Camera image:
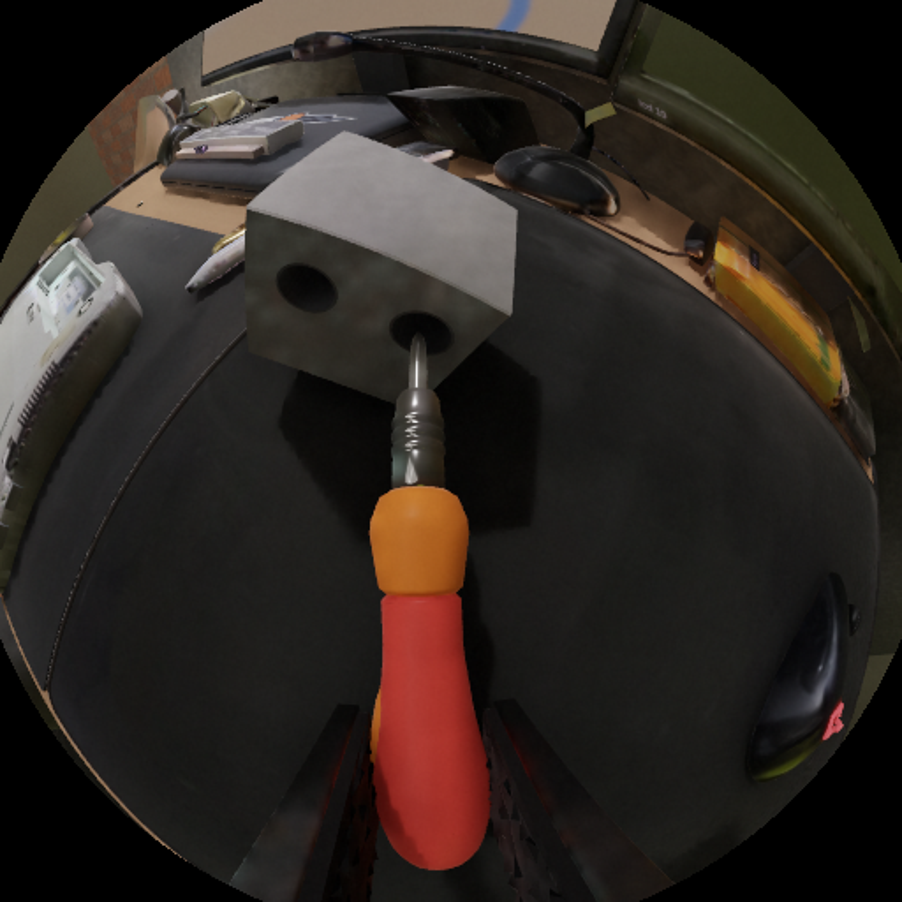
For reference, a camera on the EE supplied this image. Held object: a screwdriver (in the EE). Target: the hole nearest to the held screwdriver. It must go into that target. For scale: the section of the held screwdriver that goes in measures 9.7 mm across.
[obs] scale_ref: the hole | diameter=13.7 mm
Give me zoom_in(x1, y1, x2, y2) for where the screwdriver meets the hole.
zoom_in(280, 280, 570, 570)
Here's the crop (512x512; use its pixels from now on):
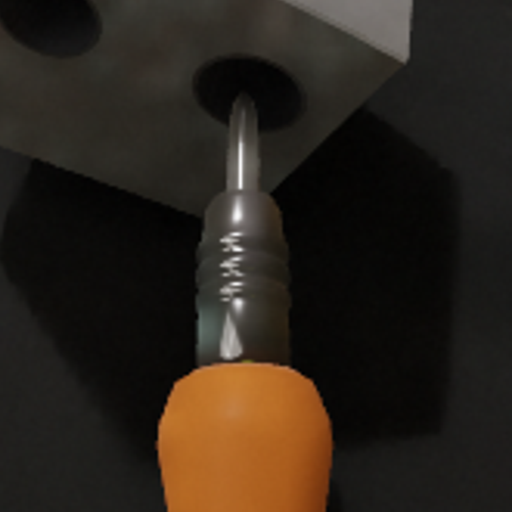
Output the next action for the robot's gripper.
Swing the screwdriver's rear end 11° left, pivoting on its leading end. Shift the screwdriver 0.22 cm farther from the camera. Then slide it straight in.
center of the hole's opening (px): (248,96)
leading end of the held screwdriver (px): (244,92)
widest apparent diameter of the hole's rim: 107 px
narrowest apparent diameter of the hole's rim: 69 px
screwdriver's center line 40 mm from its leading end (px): (244,426)
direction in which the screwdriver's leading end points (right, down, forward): [-0.04, -0.94, 0.34]
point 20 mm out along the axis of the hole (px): (212,230)
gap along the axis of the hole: 0.16 cm
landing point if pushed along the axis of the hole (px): (246,83)
